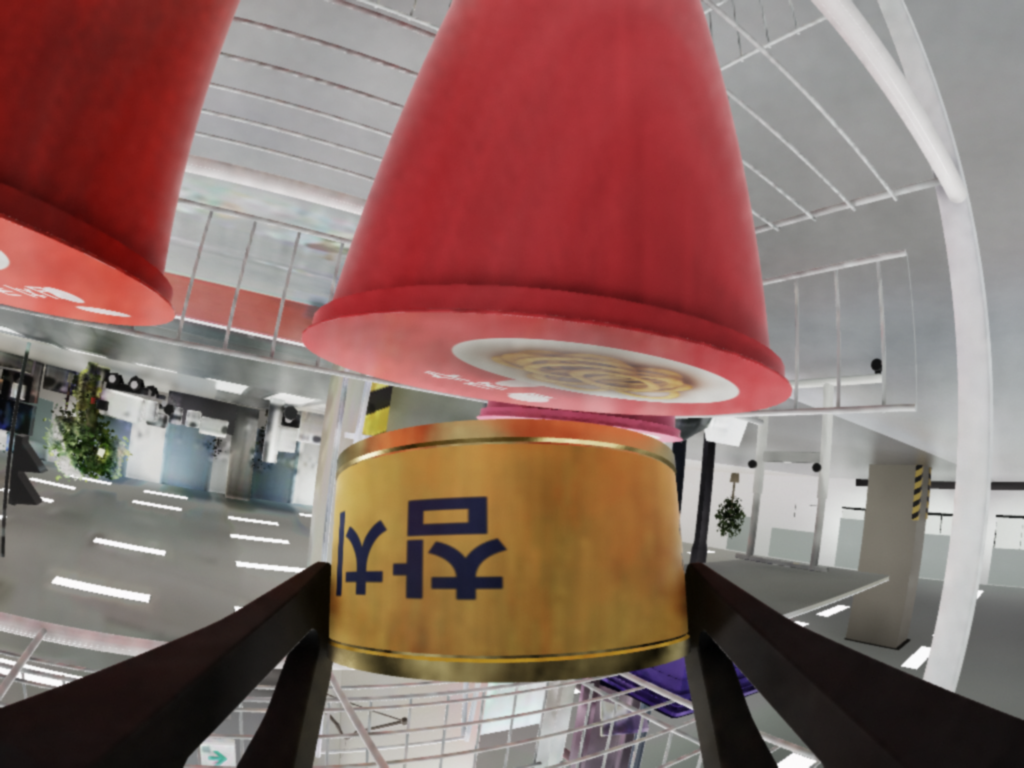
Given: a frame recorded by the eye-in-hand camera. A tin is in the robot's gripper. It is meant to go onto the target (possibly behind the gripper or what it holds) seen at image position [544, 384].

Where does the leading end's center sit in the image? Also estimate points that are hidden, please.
(506, 476)

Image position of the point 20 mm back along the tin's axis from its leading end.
(507, 566)

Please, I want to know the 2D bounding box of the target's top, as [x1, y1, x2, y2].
[302, 310, 793, 418]

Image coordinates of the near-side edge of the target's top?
(563, 318)

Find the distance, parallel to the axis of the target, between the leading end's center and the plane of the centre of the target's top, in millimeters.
22.0 mm

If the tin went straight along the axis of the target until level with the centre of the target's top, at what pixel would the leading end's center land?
(518, 380)

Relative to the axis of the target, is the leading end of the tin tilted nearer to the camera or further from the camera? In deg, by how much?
Further, 15.6 degrees

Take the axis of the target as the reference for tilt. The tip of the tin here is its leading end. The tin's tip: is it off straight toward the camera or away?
Away, by 15.6°.

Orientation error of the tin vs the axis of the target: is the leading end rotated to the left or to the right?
Left

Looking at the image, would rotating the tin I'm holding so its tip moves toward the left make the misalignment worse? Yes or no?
Yes

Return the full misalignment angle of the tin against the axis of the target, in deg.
17.5 degrees
